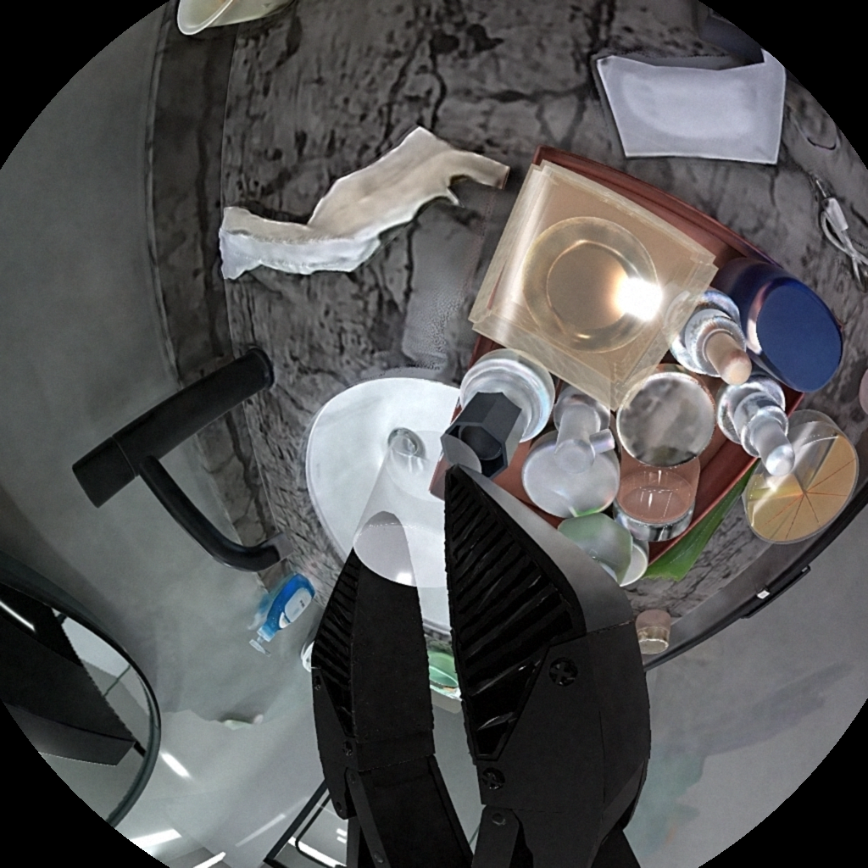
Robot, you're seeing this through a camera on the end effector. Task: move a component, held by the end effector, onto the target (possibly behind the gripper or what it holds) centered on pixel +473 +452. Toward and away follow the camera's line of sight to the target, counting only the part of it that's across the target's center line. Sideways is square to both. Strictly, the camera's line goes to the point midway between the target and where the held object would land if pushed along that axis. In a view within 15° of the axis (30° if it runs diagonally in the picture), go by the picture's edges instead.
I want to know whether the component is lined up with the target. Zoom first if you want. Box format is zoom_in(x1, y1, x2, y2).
zoom_in(250, 350, 530, 630)
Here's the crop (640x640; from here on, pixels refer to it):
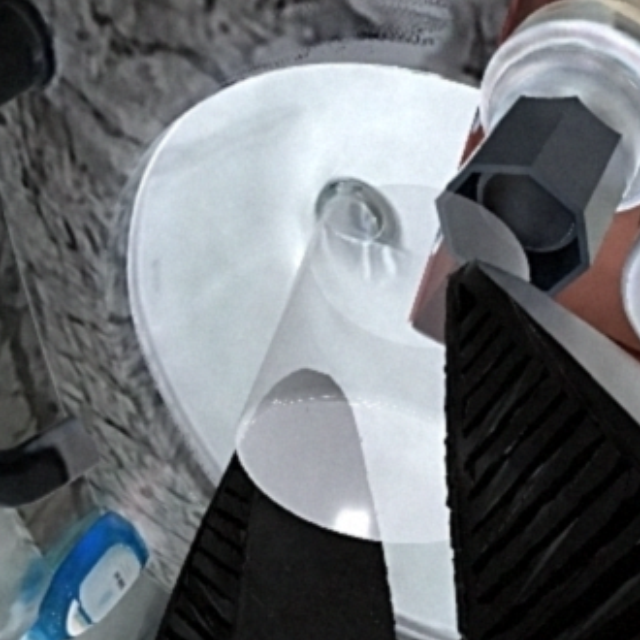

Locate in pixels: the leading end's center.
[417, 273]

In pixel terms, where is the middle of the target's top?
[511, 233]

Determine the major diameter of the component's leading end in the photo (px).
223 px

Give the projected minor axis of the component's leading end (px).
159 px

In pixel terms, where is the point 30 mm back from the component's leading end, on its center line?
[374, 451]

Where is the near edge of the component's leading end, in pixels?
[463, 196]

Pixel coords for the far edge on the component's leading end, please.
[379, 336]

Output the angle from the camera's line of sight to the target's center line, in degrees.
41.5 degrees

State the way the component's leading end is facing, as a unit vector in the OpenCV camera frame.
[0.16, -0.61, 0.78]

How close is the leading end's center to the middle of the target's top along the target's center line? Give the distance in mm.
15.9 mm

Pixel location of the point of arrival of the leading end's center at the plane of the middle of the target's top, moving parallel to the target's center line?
[462, 211]

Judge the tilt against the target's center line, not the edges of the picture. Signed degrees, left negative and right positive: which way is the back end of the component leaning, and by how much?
+16.0°

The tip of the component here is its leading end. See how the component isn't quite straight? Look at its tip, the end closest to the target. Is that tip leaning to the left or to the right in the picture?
Left

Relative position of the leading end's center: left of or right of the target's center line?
left

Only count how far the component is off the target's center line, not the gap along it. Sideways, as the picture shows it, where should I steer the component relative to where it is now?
Further right
